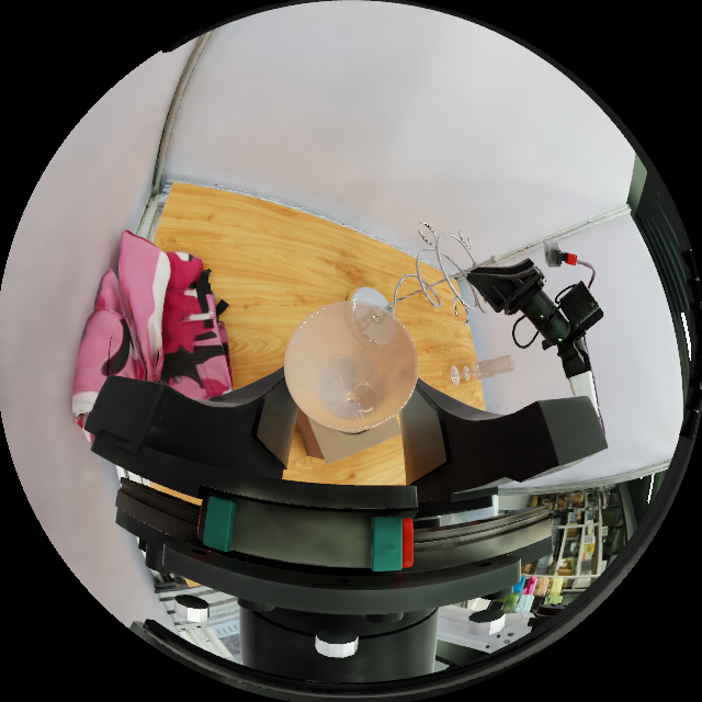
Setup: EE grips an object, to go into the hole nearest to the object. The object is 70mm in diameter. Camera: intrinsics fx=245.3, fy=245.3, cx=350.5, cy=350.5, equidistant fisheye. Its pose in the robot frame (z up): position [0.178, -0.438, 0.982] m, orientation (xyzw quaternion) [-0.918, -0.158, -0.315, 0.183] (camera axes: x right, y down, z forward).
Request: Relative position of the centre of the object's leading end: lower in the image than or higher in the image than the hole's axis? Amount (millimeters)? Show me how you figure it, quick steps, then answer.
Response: Leading end at (351, 404), hole at (353, 408)
Gap along the axis ≈ 25.4 mm
Pushed straight in, it lands at (351, 406)
Its miss has a component of 2.3 px toward the top of the picture
Scale that way ≈ 0.75 px/mm
Offset = 2.3 / 0.75 = 3.1 mm
So: Higher, 3.1 mm
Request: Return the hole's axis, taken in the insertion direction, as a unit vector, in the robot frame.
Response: [0.61, 0.16, -0.77]
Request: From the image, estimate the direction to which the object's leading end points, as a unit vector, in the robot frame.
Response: [0.62, 0.15, -0.77]
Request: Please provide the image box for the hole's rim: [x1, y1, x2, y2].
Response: [326, 382, 379, 434]
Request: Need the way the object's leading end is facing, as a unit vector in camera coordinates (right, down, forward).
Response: [0.00, 0.30, 0.96]
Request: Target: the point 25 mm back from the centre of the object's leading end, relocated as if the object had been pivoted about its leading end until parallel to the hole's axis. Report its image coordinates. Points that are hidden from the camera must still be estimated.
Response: (351, 402)
